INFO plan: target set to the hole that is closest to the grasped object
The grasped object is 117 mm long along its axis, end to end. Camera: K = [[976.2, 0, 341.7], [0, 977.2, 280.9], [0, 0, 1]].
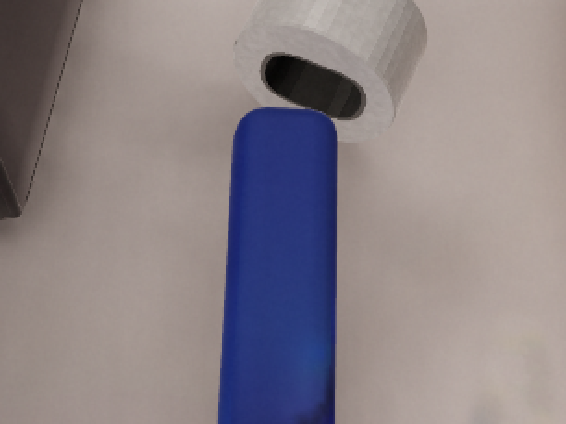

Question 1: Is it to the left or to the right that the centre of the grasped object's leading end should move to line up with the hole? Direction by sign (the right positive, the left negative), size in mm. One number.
2
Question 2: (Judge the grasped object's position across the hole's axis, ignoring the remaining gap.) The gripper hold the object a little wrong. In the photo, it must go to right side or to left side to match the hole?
Right side
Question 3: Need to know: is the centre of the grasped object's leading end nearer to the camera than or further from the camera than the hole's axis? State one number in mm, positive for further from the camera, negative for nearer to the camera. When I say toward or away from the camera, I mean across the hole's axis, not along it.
-2
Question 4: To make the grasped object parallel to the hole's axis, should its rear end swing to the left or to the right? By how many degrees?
left, 21°
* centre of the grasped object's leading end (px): (285, 114)
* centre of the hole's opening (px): (312, 87)
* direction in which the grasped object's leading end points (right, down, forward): [0.01, -0.93, 0.36]
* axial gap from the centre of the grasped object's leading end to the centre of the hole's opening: 9 mm
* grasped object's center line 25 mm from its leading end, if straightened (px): (229, 227)
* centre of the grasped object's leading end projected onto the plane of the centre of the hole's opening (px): (305, 76)
